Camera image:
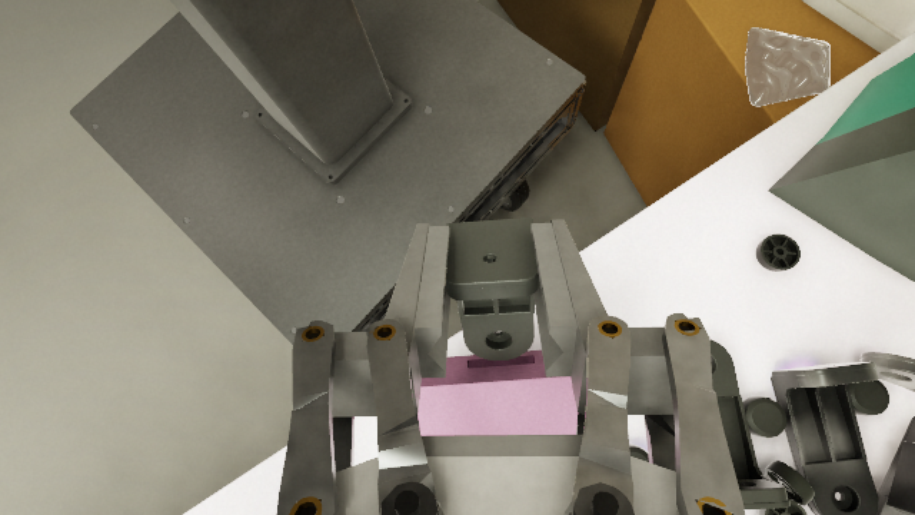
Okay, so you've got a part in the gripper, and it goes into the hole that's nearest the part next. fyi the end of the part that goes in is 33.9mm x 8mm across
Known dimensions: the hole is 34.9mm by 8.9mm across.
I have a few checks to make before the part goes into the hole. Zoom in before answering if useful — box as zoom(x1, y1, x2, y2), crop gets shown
zoom(390, 130, 670, 410)
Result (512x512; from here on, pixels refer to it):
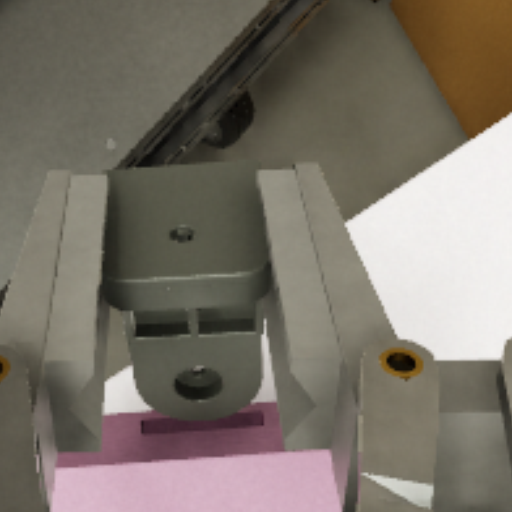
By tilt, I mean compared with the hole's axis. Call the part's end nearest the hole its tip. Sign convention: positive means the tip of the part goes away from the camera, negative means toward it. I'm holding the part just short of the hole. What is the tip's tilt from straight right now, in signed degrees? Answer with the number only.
23
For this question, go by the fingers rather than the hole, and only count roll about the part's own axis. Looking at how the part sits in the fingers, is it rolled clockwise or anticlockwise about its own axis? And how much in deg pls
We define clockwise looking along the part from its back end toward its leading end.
0°
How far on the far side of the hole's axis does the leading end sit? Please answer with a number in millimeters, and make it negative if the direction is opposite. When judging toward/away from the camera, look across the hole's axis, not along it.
-0.2
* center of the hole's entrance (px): [201, 422]
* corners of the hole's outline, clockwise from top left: [140, 419], [261, 410], [265, 426], [139, 435]
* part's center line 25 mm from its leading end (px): [196, 351]
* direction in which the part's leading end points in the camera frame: [0.11, 0.77, 0.63]
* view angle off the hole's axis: 61°
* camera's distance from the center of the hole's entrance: 25.5 cm
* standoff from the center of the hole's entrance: 3.5 mm
